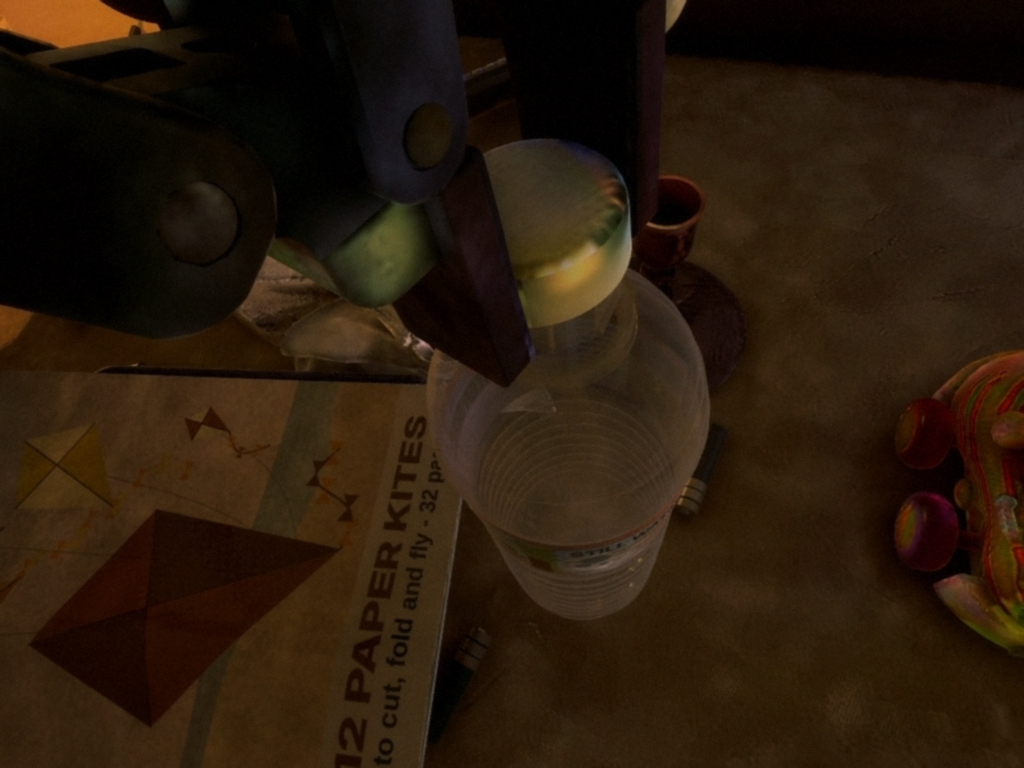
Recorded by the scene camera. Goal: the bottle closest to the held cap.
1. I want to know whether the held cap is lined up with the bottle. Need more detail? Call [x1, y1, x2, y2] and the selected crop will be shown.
[350, 120, 680, 450]
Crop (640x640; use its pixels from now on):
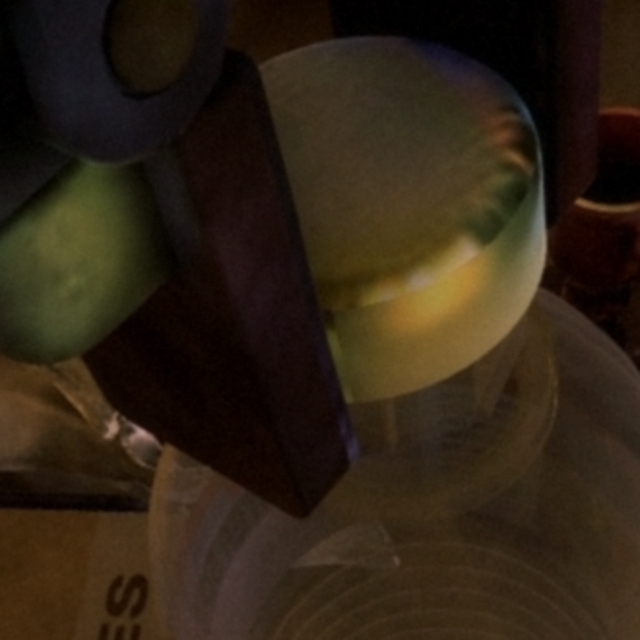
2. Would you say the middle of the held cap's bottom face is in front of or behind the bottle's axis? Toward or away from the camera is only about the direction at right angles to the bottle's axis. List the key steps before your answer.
Bottom at (361, 258), bottle at (388, 293)
Gap along the axis ≈ 7.7 mm
Pushed straight on, it lands at (369, 318)
Its miss has a component of 22.6 px toward the viewer
Scale that way ≈ 9.06 px/mm
Offset = 22.6 / 9.06 = 2.5 mm
Final answer: in front
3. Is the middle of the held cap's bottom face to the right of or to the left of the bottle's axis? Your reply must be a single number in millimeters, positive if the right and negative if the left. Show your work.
Bottom at (361, 258), bottle at (388, 293)
Gap along the axis ≈ 7.7 mm
Pushed straight on, it lands at (369, 318)
Its miss has a component of 22.1 px to the left
Scale that way ≈ 11.61 px/mm
Offset = 22.1 / 11.61 = 1.9 mm
Final answer: -1.9
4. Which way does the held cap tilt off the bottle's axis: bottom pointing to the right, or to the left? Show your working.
Bottom at (361, 258)
10 mm back along its center line: (340, 162)
If it were straight, that would be at (348, 165)
The difference has a component of 7.2 px to the left
At about 13.75 px/mm, that's 7.2 / 13.75 = 0.5 mm
Its top leans asin(0.5 / 10) = 3° that way, so its bottom points to the right
Final answer: right
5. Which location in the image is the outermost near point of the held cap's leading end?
(377, 402)
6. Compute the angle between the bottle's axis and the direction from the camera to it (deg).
40
